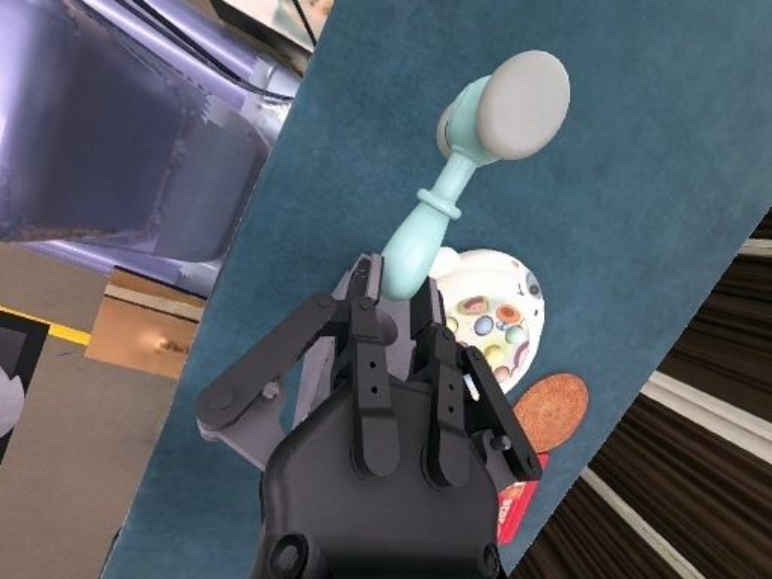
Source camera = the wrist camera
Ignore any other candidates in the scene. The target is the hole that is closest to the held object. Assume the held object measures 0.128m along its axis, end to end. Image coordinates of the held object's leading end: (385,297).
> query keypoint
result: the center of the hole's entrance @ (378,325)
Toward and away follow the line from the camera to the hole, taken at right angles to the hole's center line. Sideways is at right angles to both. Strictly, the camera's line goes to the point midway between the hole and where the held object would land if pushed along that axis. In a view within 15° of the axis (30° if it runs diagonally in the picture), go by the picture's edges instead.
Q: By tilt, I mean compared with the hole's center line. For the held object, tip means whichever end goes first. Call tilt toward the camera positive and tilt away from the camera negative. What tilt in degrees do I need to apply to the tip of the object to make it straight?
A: -17°
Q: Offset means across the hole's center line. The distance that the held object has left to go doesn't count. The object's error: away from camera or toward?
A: Toward the camera.
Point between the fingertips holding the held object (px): (397,282)
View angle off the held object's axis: 67 degrees
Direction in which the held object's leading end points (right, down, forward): [-0.47, 0.81, 0.36]
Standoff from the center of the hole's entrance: 34.0 mm
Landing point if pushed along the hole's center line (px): (363,323)
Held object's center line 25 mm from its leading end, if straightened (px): (405,273)
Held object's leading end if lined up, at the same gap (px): (401,300)
